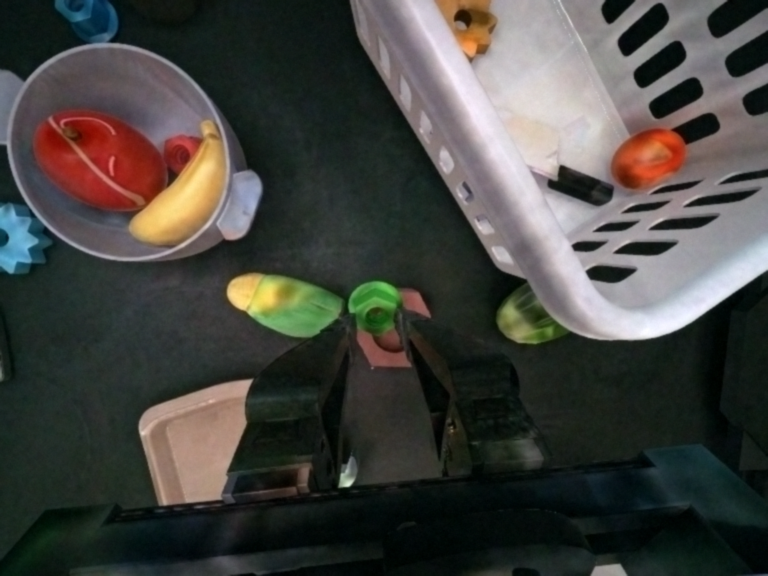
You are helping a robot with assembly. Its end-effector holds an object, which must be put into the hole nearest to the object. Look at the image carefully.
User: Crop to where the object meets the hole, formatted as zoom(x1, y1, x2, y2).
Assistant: zoom(310, 230, 470, 390)
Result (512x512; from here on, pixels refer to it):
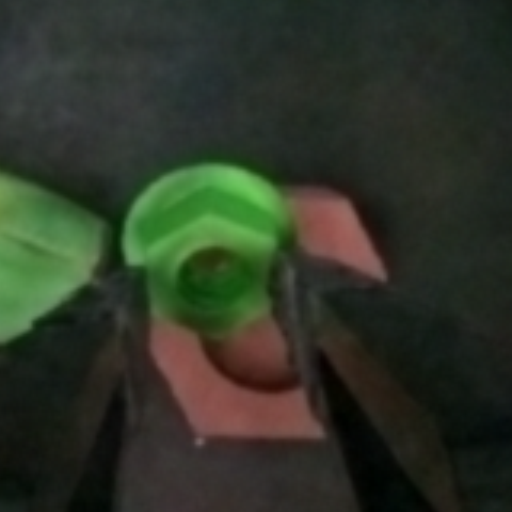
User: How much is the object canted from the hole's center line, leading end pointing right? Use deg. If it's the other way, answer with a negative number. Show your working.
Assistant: Leading end at [210, 241]
10 mm back along its center line: [212, 269]
If it were straight, that would be at [211, 250]
The difference has a component of 1.4 px right
At about 5.55 px/mm, that's 1.4 / 5.55 = 0.3 mm
Its back end leans asin(0.3 / 10) = 2° that way, so its leading end points left
Answer: -2
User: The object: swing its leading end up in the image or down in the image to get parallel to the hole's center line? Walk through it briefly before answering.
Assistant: Leading end at [210, 241]
10 mm back along its center line: [212, 269]
If it were straight, that would be at [211, 250]
The difference has a component of 19.8 px down in the image
At about 5.49 px/mm, that's 19.8 / 5.49 = 3.6 mm
Its back end leans asin(3.6 / 10) = 21° that way, so its leading end points up in the image
Answer: Down
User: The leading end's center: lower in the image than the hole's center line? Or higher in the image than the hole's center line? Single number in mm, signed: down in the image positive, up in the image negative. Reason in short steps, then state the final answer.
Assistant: Leading end at [210, 241], hole at [272, 319]
Gap along the axis ≈ 23.7 mm
Pushed straight in, it lands at [209, 225]
Its miss has a component of 93.8 px up in the image
Scale that way ≈ 4.44 px/mm
Offset = 93.8 / 4.44 = 21.1 mm
Answer: -21.1
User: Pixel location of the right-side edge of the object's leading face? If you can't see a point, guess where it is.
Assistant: [296, 240]
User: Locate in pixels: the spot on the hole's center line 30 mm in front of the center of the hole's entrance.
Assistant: [286, 358]
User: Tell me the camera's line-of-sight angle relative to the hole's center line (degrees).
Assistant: 15°
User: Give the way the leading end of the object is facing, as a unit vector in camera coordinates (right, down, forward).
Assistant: [-0.07, -0.44, 0.90]
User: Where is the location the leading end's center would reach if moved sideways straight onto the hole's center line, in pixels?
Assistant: [283, 348]
